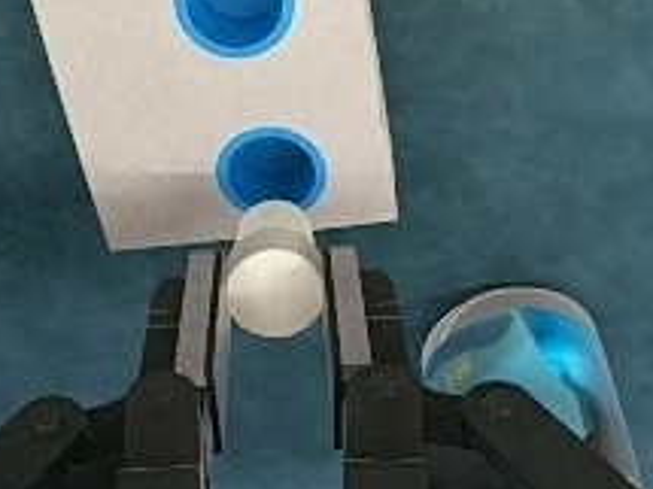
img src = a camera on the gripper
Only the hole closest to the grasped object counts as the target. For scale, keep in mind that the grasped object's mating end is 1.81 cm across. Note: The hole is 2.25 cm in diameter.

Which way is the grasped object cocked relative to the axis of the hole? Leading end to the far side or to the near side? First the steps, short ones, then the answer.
If it were straight, the grasped object would be seen about 37° from end-on
It's seen about 26° from end-on
Its rear end leans 37 - 26 = 11° to the near side, so its leading end points to the far side
Answer: Far side
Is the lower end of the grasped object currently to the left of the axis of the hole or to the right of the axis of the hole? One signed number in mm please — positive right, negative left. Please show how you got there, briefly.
Leading end at [274, 231], hole at [271, 174]
Gap along the axis ≈ 26.3 mm
Pushed straight in, it lands at [280, 168]
Its miss has a component of 9.1 px right
Scale that way ≈ 3.97 px/mm
Offset = 9.1 / 3.97 = 2.3 mm
Answer: 2.3
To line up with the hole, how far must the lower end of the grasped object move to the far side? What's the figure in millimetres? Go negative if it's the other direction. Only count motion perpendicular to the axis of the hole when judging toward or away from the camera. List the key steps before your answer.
Leading end at [274, 231], hole at [271, 174]
Gap along the axis ≈ 26.3 mm
Pushed straight in, it lands at [280, 168]
Its miss has a component of 6.4 px to the near side
Scale that way ≈ 3.31 px/mm
Offset = 6.4 / 3.31 = 1.9 mm
Answer: 1.9
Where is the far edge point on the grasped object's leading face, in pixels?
[271, 263]
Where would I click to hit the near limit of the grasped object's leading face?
[278, 198]
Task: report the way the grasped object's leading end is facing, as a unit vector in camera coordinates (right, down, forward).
[-0.01, -0.25, 0.97]
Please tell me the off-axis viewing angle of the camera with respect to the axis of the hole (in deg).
34°
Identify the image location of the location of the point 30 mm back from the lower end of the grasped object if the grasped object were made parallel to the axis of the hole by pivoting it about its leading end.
[266, 318]
